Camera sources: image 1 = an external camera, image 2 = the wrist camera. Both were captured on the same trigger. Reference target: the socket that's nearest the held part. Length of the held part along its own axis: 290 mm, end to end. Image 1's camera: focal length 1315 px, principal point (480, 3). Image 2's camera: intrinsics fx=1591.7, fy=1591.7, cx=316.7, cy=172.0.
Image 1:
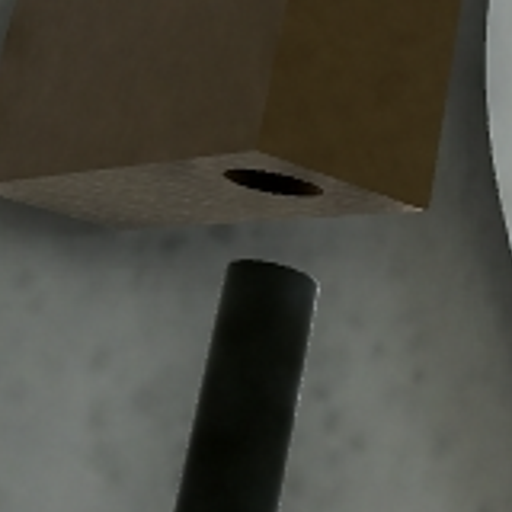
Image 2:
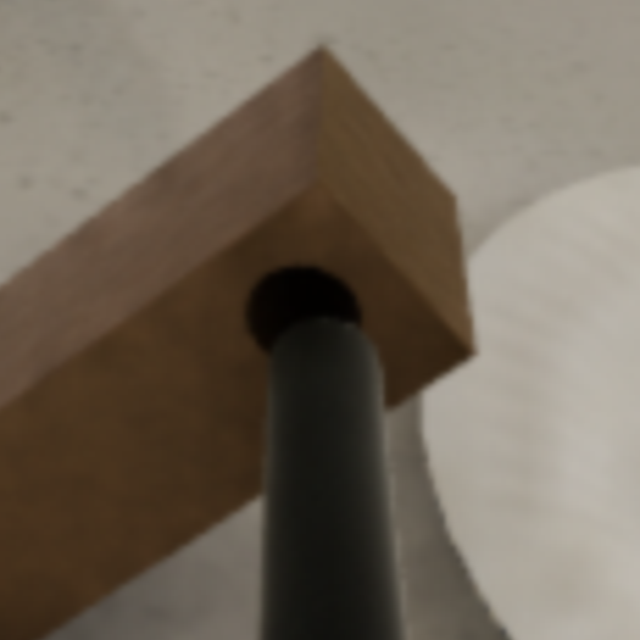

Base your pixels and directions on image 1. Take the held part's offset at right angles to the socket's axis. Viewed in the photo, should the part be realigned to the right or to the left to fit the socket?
Left
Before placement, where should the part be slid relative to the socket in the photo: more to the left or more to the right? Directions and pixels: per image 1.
It should be slid more to the left.
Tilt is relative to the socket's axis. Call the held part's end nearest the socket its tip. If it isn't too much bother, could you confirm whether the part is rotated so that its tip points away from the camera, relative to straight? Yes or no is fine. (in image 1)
Yes
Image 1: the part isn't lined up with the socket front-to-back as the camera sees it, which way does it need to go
back, away from the camera
